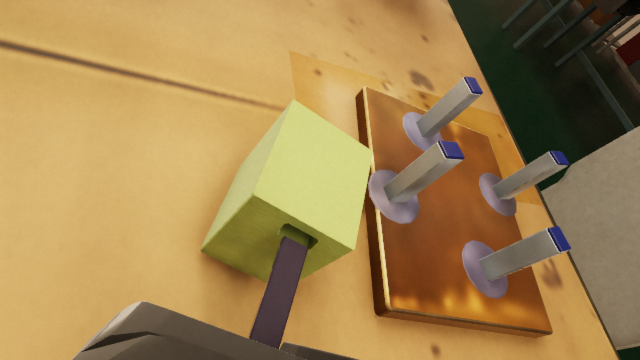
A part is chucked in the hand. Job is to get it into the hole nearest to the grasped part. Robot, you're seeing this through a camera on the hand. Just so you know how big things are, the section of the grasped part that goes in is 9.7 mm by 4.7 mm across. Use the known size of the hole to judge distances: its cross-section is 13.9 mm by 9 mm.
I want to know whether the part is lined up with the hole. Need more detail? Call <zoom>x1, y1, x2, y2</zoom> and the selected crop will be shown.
<zoom>180, 160, 380, 360</zoom>
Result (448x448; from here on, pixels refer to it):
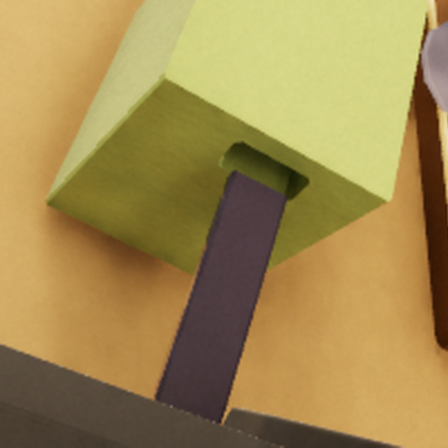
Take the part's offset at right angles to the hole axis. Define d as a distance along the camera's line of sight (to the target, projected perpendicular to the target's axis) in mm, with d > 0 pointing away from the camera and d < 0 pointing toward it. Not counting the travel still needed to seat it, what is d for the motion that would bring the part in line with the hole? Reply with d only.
2.4
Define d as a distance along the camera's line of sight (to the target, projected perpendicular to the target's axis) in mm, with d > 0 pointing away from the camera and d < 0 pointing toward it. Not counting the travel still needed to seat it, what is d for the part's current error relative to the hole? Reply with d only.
-2.4
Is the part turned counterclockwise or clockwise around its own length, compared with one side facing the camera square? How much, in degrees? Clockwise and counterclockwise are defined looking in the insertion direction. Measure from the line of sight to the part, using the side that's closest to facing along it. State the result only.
clockwise, 18°
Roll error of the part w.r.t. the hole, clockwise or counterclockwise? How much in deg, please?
counterclockwise, 3°
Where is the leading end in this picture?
(258, 185)
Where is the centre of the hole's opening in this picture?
(263, 172)
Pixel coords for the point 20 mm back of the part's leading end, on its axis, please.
(215, 317)
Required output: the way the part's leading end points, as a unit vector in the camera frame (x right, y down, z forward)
[0.24, -0.76, 0.60]
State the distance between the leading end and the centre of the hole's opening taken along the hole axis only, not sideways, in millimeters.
3.8 mm
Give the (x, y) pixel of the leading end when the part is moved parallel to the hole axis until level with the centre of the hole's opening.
(264, 164)
